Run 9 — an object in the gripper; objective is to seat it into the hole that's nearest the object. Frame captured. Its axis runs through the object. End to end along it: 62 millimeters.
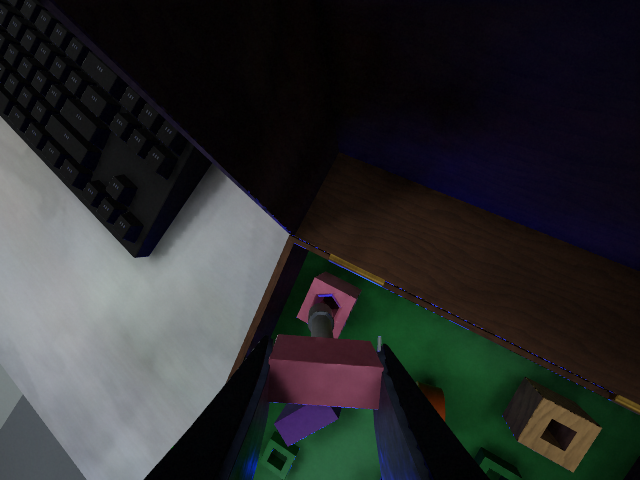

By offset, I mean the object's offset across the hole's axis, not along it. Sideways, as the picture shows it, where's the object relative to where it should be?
Too far right
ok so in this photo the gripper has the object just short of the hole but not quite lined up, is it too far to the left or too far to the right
too far to the right
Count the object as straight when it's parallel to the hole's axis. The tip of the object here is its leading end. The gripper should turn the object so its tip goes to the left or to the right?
So the tip goes to the right.
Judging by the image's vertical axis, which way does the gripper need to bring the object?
Down
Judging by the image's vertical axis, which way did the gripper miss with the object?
Up
